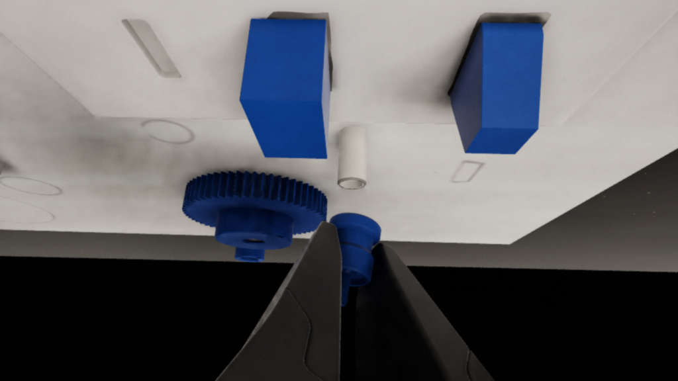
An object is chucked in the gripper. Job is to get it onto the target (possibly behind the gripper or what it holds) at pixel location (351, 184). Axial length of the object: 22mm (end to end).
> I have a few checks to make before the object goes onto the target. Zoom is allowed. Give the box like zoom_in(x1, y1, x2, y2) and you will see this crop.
zoom_in(260, 130, 430, 300)
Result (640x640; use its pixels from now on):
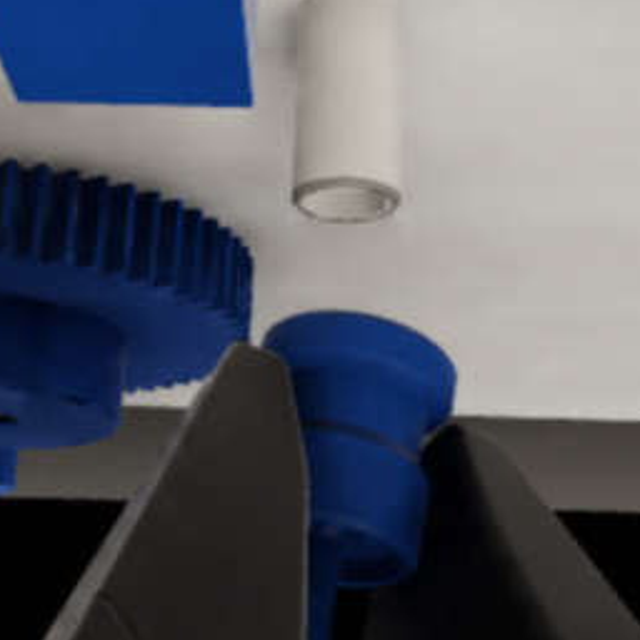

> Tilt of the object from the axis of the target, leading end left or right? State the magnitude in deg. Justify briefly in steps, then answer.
Leading end at (359, 357)
10 mm back along its center line: (333, 483)
If it were straight, that would be at (357, 494)
The difference has a component of 23.8 px left
At about 14.28 px/mm, that's 23.8 / 14.28 = 1.7 mm
Its back end leans asin(1.7 / 10) = 10° that way, so its leading end points right
Answer: 10° right

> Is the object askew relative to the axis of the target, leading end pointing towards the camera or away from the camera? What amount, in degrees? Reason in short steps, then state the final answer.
If it were straight, the object would be seen about 75° from end-on
It's seen about 63° from end-on
Its back end leans 75 - 63 = 12° towards the camera, so its leading end points away from the camera
Answer: 12° away

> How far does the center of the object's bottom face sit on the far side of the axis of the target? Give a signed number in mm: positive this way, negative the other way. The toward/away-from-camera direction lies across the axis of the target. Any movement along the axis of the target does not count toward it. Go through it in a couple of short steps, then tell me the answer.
Leading end at (359, 357), target at (345, 204)
Gap along the axis ≈ 12.6 mm
Pushed straight on, it lands at (363, 198)
Its miss has a component of 7.2 px towards the camera
Scale that way ≈ 4.75 px/mm
Offset = 7.2 / 4.75 = 1.5 mm
Answer: -1.5

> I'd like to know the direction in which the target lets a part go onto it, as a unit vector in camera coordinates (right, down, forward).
[0.03, -0.94, 0.35]

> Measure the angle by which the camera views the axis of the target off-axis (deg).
69

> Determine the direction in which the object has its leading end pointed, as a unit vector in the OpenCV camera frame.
[0.20, -0.83, 0.52]
